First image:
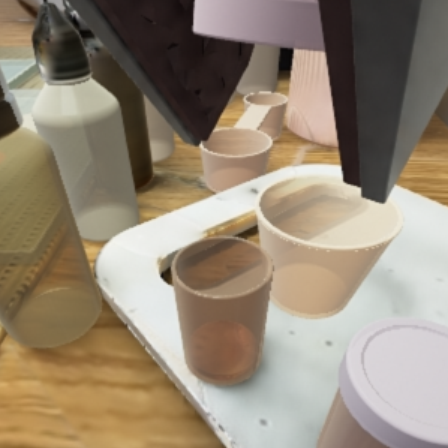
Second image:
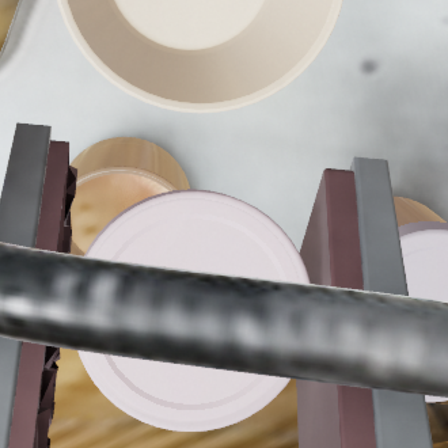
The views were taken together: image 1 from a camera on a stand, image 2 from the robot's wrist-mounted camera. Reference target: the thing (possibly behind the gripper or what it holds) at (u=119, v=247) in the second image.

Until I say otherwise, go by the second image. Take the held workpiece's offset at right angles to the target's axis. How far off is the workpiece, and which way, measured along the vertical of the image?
3 mm toward the top
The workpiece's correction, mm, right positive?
-8 mm
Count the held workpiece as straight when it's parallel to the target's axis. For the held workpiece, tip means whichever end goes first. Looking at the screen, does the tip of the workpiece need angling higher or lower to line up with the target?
Higher
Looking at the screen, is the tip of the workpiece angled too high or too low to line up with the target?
Too low
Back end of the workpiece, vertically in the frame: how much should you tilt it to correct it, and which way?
9°, down
